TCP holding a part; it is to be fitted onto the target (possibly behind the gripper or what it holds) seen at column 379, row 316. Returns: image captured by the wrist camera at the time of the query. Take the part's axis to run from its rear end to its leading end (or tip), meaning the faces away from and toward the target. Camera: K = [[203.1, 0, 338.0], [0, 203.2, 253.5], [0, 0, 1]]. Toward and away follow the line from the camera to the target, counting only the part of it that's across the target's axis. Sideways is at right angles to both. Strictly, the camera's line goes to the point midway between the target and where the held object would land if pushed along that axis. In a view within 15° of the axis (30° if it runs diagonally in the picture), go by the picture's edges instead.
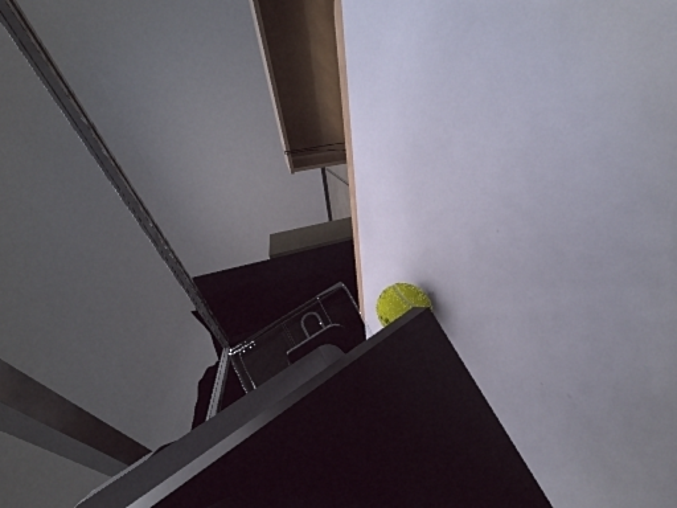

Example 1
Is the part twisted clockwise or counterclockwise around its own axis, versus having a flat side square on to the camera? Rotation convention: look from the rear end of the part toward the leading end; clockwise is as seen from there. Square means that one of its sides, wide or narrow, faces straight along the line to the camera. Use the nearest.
Clockwise
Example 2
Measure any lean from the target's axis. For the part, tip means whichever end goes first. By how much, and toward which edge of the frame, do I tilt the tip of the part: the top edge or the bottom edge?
15° toward the bottom edge
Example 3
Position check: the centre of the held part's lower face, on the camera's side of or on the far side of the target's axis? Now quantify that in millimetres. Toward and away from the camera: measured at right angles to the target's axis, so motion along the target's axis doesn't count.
Hard to tell from this view: probably between 11.0 mm to the camera's side and 13.0 mm to the far side. A closer look or another angle would help.
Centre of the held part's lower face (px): (343, 328)
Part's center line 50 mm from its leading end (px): (305, 352)
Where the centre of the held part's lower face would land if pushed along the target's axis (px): (380, 316)
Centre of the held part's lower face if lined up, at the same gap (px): (343, 328)
